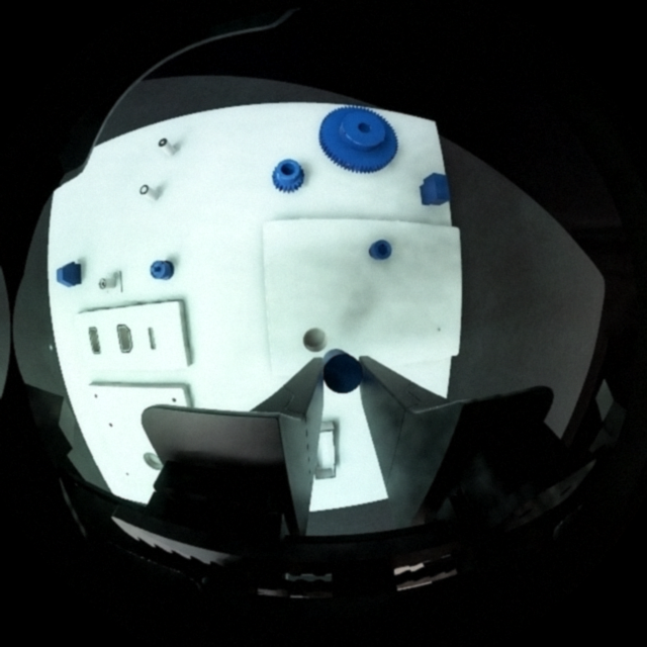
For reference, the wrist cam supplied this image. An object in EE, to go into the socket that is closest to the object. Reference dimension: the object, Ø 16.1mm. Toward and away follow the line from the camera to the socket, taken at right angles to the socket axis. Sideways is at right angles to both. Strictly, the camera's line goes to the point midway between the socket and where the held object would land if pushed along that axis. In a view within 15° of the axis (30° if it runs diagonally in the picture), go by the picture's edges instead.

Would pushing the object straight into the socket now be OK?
No. Swing the object's back end 15° farther from the camera, pivoting on its leading end. Shift the object 4 mm left and 11 mm closer to the camera. Then guide it straight in.
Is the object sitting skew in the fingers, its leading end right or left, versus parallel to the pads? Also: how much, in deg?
0°
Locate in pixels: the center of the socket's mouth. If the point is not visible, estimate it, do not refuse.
(315, 340)
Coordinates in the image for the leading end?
(335, 362)
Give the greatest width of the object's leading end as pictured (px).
27 px
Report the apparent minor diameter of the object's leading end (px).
27 px
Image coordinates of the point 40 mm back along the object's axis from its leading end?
(341, 371)
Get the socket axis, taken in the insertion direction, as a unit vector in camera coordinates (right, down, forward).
[-0.14, -0.16, 0.98]
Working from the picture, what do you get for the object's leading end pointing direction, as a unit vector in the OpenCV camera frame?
[-0.01, 0.06, 1.00]
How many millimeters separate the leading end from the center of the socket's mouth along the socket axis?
Unclear when looking along the axis: probably 12 to 30 mm. A side view would settle it.
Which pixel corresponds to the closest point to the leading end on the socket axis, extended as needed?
(320, 350)
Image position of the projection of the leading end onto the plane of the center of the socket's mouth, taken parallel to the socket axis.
(329, 350)
